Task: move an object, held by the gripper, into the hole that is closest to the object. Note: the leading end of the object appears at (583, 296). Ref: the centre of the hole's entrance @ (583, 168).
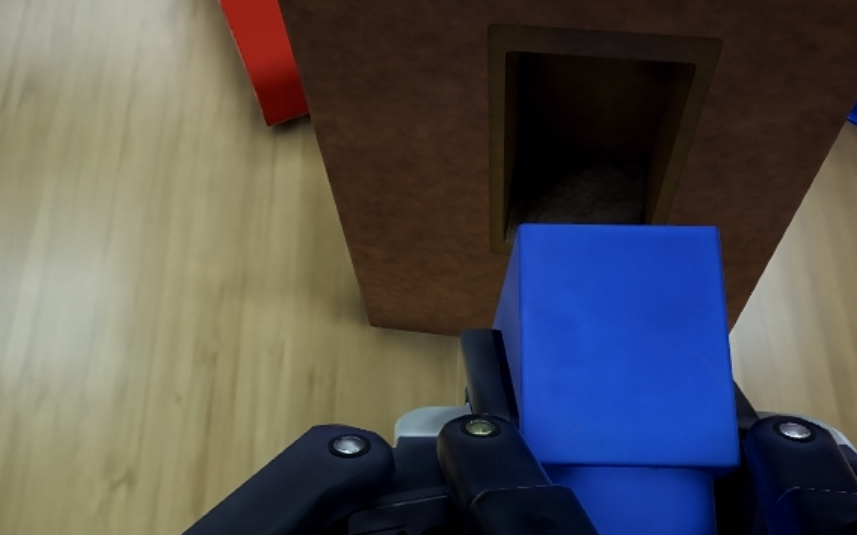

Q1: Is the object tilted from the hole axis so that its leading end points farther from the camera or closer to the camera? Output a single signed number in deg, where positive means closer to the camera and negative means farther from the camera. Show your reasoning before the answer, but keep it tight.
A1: If it were straight, the object would be seen about 62° from end-on
It's seen about 69° from end-on
Its rear end leans 69 - 62 = 7° farther from the camera, so its leading end points closer to the camera
So: +7
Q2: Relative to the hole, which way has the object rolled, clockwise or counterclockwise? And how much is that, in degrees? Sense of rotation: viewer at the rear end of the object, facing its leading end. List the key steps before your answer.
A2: Across its leading end, its midline runs from (500, 295) to (666, 297)
Matched to the hole, that would run from (499, 297) to (668, 295)
So it's rolled about 5° clockwise
So: 5 deg clockwise
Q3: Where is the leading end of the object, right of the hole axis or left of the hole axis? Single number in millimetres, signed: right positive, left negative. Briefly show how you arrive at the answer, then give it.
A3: Leading end at (583, 296), hole at (583, 168)
Gap along the axis ≈ 29.8 mm
Pushed straight in, it lands at (596, 166)
Its miss has a component of 13.4 px right
Scale that way ≈ 5.03 px/mm
Offset = 13.4 / 5.03 = 2.7 mm
So: +2.7
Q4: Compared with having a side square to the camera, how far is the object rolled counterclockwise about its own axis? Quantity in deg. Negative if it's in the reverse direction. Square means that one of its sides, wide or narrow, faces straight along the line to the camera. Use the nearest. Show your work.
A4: Across its leading end, its midline runs from (500, 295) to (666, 297)
Square to the camera, that would run from (500, 300) to (669, 292)
So it's rolled about 11° clockwise
So: -11
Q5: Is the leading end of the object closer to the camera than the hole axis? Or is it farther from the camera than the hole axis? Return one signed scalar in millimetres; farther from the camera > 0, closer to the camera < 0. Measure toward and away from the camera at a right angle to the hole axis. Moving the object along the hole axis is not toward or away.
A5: -0.7
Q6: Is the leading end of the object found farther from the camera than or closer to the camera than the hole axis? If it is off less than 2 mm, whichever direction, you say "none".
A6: none
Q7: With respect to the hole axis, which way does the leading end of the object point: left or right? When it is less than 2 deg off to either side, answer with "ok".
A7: Left
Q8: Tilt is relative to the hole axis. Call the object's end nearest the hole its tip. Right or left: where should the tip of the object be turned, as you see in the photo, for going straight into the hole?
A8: right
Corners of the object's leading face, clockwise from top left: (518, 222), (720, 225), (628, 348), (487, 346)
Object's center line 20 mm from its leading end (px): (587, 399)
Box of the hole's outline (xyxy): [502, 50, 697, 256]
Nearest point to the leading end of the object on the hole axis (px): (568, 296)
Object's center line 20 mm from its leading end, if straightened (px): (573, 394)
